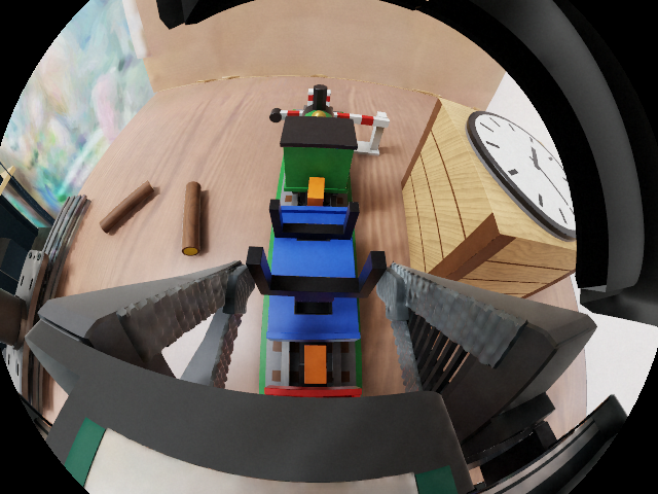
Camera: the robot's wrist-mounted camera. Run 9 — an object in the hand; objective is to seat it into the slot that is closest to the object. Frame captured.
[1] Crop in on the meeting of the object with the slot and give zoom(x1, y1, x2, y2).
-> zoom(260, 230, 370, 340)
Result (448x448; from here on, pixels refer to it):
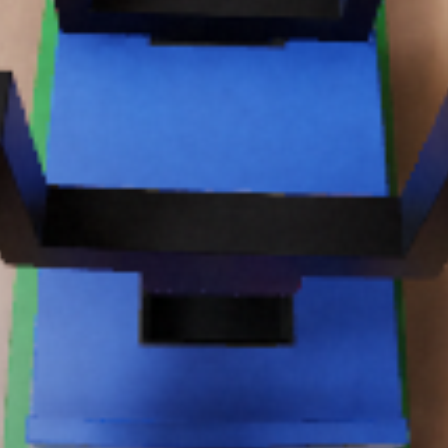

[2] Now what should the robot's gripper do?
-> Swing the object's top 3.6° down in the image, pivoting on its lower end. Then slide it straight in.

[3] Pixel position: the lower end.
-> [220, 270]

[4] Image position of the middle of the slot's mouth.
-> [216, 309]

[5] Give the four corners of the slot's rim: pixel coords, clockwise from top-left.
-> [146, 277], [286, 279], [288, 339], [145, 338]

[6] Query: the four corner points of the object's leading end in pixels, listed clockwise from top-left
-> [148, 242], [293, 246], [293, 298], [146, 294]

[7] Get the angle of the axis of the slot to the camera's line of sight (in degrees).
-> 13.7°

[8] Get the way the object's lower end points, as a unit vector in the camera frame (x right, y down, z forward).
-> [-0.08, 0.52, 0.85]

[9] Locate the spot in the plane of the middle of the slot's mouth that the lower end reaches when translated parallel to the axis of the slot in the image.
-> [216, 309]
